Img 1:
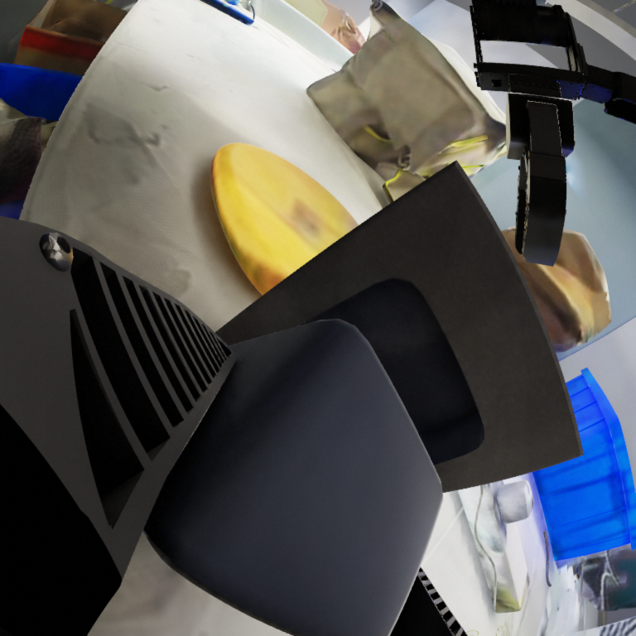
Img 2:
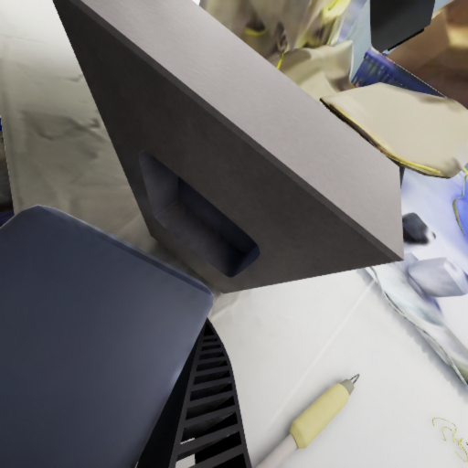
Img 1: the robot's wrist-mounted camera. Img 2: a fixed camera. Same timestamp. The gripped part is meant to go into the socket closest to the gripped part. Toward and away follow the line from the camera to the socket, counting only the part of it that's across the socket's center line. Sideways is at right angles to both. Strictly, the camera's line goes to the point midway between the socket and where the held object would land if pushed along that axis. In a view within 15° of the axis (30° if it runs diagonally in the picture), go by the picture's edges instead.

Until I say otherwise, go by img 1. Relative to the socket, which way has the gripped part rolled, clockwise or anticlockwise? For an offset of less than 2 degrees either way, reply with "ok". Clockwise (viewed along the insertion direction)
Clockwise
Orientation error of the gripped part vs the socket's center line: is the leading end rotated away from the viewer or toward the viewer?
Toward
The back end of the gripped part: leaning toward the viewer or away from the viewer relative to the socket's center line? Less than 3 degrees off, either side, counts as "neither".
Away
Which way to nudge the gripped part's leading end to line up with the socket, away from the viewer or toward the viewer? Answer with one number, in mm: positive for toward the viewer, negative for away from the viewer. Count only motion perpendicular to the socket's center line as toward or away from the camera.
-0.2
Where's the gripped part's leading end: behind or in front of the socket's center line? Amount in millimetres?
In front, 0.2 mm
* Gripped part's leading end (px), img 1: [329, 426]
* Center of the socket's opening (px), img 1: [375, 398]
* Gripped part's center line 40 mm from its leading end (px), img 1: [237, 551]
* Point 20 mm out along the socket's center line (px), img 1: [350, 436]
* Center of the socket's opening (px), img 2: [195, 231]
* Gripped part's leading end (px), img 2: [154, 257]
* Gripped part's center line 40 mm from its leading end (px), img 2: [85, 354]
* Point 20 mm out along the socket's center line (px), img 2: [165, 261]
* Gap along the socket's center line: 21.6 mm
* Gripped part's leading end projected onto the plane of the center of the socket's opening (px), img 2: [187, 227]
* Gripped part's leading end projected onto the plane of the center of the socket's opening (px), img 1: [360, 387]
